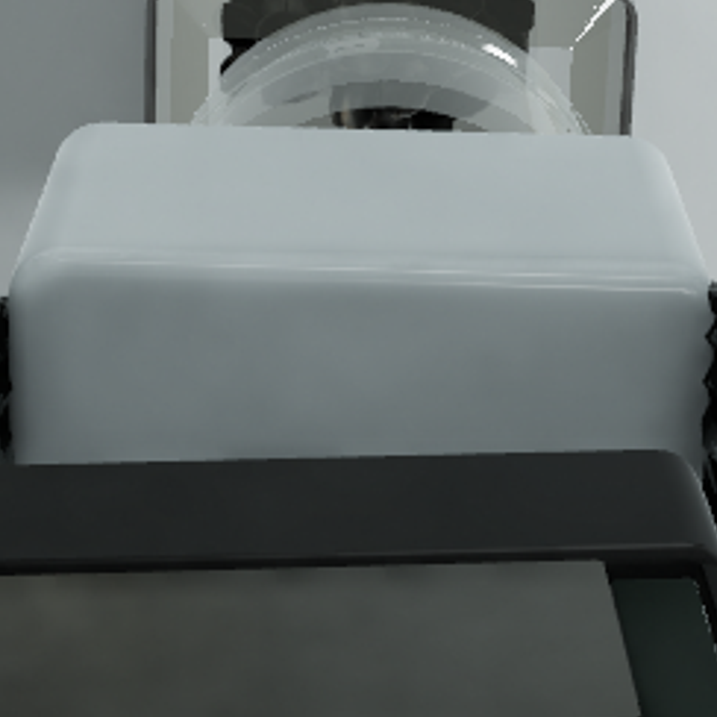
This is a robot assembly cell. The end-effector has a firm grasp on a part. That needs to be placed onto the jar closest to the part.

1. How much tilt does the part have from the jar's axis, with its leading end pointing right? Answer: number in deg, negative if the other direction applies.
-1

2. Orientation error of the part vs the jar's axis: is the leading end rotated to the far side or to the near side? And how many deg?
2° to the near side

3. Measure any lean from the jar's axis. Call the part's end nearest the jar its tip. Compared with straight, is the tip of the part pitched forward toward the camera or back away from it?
The tip is pitched forward toward the camera.

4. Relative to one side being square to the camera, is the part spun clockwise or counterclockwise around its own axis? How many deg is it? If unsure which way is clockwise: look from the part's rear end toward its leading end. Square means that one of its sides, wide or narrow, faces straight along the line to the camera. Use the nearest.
1° clockwise

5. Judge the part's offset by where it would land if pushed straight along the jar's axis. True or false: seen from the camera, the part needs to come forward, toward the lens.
True

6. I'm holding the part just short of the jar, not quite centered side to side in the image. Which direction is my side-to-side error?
Leftward.

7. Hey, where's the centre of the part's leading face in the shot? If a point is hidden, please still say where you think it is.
(356, 402)

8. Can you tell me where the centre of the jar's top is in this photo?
(385, 303)

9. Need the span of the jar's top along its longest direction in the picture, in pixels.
472

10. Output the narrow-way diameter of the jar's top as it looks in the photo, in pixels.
424

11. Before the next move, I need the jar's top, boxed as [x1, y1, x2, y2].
[150, 83, 617, 512]

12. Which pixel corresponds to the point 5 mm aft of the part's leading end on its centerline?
(355, 434)

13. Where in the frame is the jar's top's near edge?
(387, 79)

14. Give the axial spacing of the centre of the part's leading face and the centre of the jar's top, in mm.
17.3

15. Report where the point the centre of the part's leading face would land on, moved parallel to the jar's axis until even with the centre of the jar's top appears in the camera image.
(358, 309)

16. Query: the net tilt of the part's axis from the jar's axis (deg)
2
